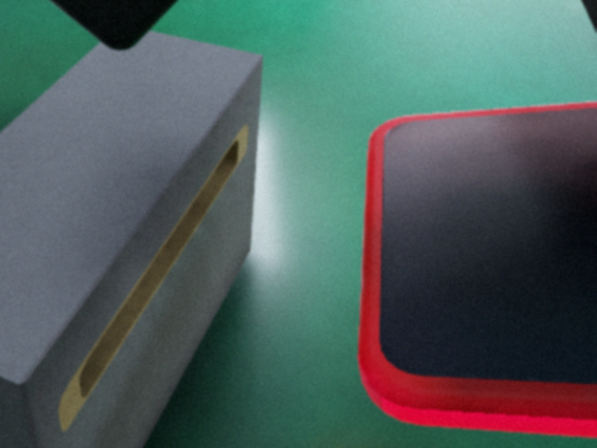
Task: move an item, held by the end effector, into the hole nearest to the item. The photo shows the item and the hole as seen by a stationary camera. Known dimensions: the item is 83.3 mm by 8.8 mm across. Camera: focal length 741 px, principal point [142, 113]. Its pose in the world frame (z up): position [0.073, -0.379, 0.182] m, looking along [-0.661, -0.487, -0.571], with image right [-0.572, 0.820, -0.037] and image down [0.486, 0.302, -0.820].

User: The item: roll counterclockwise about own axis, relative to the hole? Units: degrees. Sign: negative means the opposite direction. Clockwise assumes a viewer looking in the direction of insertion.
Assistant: 2
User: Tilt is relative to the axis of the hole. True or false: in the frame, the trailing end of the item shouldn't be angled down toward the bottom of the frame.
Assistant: False
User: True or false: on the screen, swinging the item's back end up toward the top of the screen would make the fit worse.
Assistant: True
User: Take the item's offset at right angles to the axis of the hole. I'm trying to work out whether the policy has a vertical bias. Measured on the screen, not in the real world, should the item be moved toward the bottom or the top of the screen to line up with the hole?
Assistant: Bottom
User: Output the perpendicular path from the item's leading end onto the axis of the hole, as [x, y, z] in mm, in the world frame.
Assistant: [9.0, 1.2, -11.7]
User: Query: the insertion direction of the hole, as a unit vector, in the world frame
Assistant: [0.13, -0.99, 0.00]
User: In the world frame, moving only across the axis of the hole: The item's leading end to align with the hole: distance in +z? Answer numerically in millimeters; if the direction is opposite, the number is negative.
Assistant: -11.7
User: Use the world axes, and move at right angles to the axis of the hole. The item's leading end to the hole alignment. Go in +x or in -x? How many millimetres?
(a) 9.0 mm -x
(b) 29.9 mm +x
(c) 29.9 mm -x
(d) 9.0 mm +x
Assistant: d
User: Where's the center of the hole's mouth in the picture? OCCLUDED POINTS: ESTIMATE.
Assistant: [172, 248]
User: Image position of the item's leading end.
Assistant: [364, 241]
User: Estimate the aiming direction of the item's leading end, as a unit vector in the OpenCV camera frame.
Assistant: [-0.92, 0.08, 0.37]
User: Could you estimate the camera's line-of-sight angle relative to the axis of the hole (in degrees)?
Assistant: 72 deg
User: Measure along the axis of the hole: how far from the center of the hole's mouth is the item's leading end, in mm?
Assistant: 41.4 mm
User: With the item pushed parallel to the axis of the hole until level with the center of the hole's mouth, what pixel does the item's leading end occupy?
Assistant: [188, 187]
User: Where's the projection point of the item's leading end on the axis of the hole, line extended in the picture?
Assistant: [346, 307]
